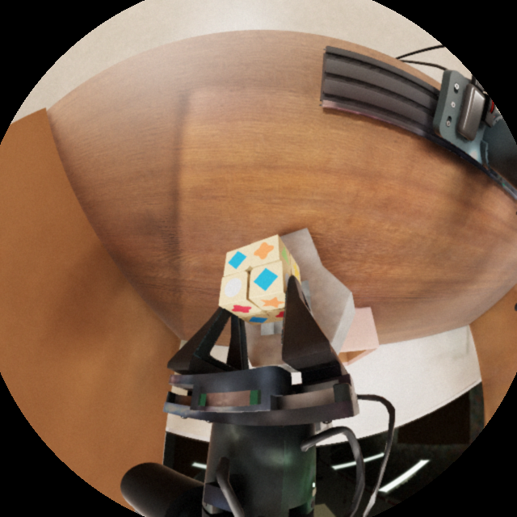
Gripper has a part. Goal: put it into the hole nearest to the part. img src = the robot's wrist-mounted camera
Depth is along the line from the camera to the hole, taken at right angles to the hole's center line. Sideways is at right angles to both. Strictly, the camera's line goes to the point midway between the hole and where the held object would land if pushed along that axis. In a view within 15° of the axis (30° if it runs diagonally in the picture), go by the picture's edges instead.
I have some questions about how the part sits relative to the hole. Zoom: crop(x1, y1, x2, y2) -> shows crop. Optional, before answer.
crop(220, 230, 350, 360)
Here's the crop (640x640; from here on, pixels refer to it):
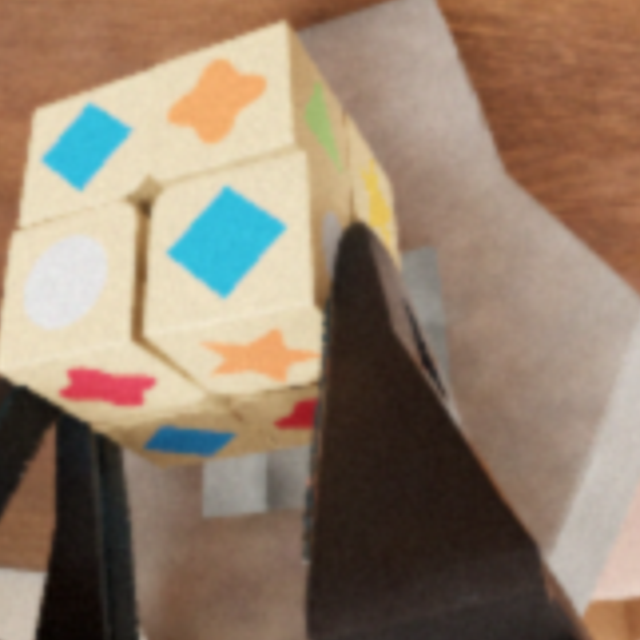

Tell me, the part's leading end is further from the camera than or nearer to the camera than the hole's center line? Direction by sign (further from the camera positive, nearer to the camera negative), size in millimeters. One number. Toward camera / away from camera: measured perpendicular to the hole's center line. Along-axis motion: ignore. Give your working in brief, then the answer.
Leading end at (278, 325), hole at (322, 380)
Gap along the axis ≈ 19.9 mm
Pushed straight in, it lands at (318, 371)
Its miss has a component of 9.6 px further from the camera
Scale that way ≈ 4.05 px/mm
Offset = 9.6 / 4.05 = 2.4 mm
So: 2.4

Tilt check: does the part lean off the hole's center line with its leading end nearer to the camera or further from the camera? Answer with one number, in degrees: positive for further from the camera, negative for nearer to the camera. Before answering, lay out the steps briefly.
Leading end at (278, 325)
50 mm back along its center line: (143, 190)
If it were straight, that would be at (142, 168)
The difference has a component of 16.4 px nearer to the camera
At about 4.3 px/mm, that's 16.4 / 4.3 = 3.8 mm
Its back end leans asin(3.8 / 50) = 4° that way, so its leading end points further from the camera
So: 4
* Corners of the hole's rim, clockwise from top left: (213, 298), (435, 243), (458, 480), (200, 519)
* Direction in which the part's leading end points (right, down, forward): [0.47, 0.54, 0.70]
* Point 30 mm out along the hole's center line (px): (259, 309)
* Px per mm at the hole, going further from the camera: 4.1
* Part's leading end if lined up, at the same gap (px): (282, 335)
